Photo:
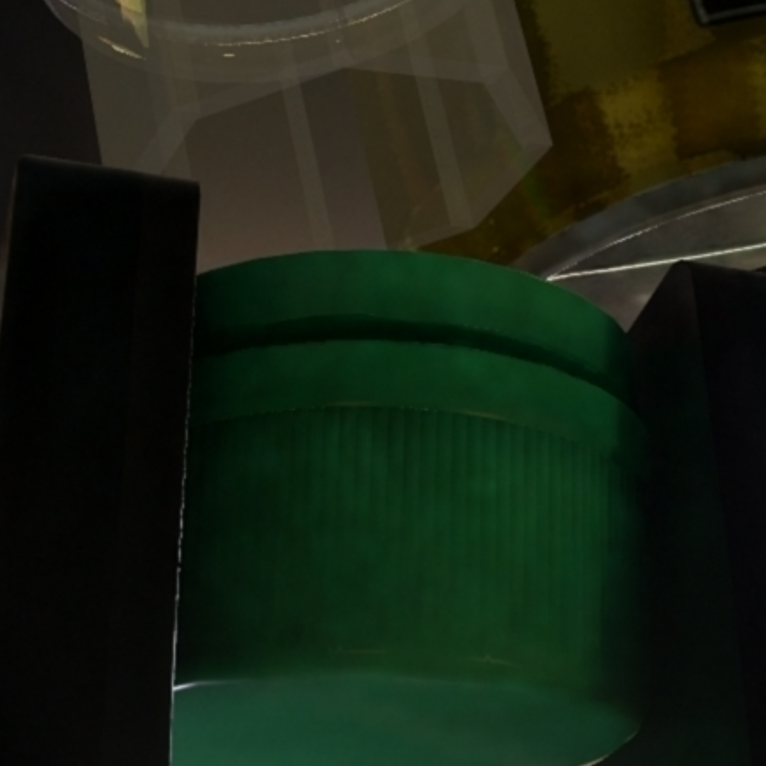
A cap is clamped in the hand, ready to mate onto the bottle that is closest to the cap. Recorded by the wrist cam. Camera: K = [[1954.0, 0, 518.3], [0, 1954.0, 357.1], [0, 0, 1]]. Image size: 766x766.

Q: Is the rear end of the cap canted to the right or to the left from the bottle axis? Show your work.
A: Leading end at (376, 367)
10 mm back along its center line: (371, 565)
If it were straight, that would be at (419, 562)
The difference has a component of 46.8 px to the left
At about 21.79 px/mm, that's 46.8 / 21.79 = 2.1 mm
Its rear end leans asin(2.1 / 10) = 12° that way, so its leading end points to the right
Answer: Left
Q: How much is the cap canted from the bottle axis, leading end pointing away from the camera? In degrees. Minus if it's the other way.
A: 2
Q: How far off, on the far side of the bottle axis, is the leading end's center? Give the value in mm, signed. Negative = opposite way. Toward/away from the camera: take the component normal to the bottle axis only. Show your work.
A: Leading end at (376, 367), bottle at (336, 174)
Gap along the axis ≈ 7.8 mm
Pushed straight on, it lands at (346, 227)
Its miss has a component of 53.9 px further from the camera
Scale that way ≈ 9.85 px/mm
Offset = 53.9 / 9.85 = 5.5 mm
Answer: 5.5
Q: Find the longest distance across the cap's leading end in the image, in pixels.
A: 526 px
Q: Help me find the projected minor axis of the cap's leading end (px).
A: 215 px
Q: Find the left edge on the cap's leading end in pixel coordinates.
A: (117, 372)
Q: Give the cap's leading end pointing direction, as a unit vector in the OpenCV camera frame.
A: [-0.01, -0.91, 0.42]
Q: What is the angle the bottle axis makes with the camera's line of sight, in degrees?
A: 61 deg
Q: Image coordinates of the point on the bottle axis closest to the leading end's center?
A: (368, 320)
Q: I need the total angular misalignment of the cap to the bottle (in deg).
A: 13 deg
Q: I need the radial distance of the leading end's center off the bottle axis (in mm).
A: 5.5 mm
